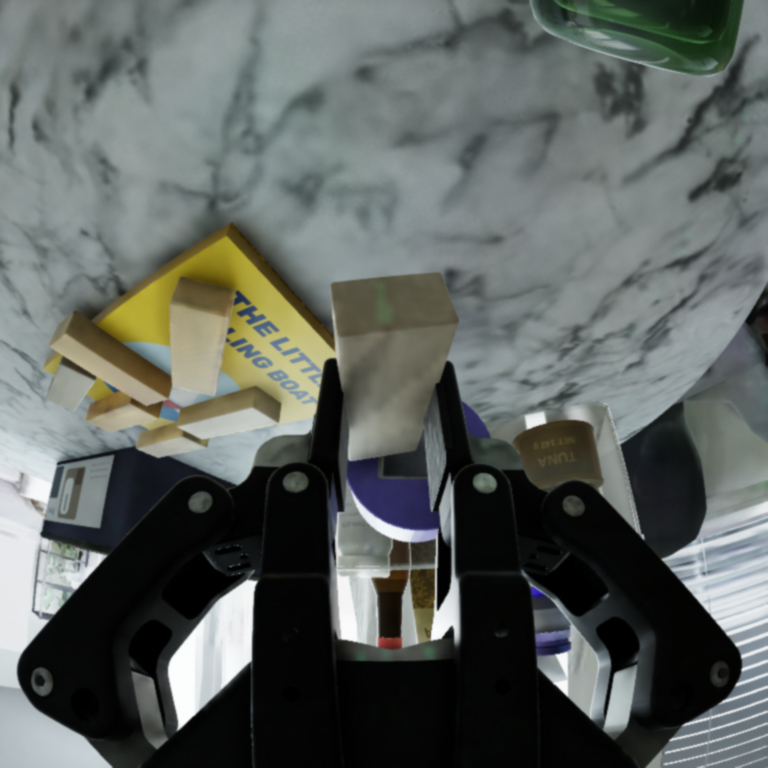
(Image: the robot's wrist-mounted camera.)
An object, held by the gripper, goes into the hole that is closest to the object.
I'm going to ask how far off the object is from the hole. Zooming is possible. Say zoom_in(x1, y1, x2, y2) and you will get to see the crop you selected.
zoom_in(250, 290, 480, 520)
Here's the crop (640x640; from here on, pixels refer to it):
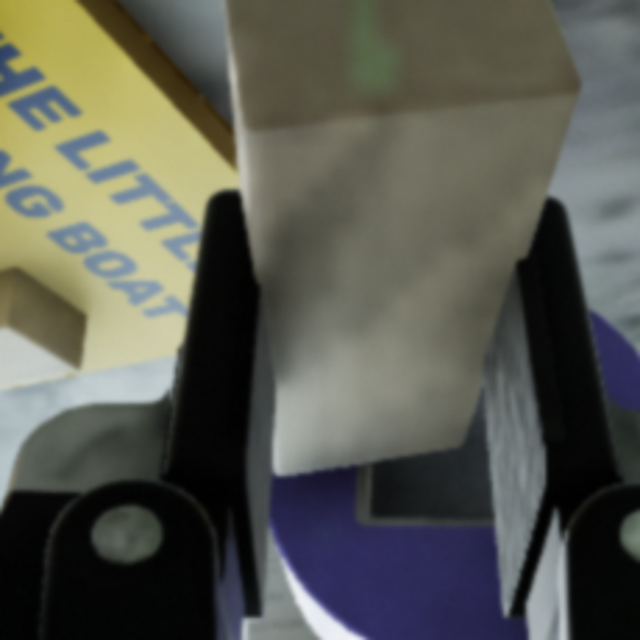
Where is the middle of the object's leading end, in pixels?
(360, 411)
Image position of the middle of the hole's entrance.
(473, 456)
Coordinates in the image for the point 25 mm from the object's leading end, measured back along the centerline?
(368, 327)
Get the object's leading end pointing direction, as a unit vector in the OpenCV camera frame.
[-0.05, 0.50, 0.87]
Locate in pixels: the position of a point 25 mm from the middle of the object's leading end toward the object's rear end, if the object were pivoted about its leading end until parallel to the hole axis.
(355, 329)
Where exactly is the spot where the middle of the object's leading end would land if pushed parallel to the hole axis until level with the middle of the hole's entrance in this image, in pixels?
(360, 416)
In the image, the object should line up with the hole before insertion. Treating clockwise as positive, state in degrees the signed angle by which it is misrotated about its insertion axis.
-12°
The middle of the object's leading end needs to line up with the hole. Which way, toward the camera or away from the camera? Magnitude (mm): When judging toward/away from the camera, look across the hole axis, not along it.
4.5 mm toward
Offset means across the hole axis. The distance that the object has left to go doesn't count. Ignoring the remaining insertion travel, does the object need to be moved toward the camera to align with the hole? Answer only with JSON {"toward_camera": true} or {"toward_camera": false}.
{"toward_camera": true}
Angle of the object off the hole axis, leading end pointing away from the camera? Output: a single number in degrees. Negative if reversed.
-1
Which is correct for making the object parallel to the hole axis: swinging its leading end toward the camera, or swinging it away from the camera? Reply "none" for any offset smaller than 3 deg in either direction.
none
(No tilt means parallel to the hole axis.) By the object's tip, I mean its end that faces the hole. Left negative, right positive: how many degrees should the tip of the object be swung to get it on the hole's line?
3°
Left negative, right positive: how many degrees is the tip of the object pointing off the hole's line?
-3°
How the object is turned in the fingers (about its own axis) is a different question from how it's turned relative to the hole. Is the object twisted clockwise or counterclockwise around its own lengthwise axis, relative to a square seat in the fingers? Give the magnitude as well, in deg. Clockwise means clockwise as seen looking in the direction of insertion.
11 deg counterclockwise
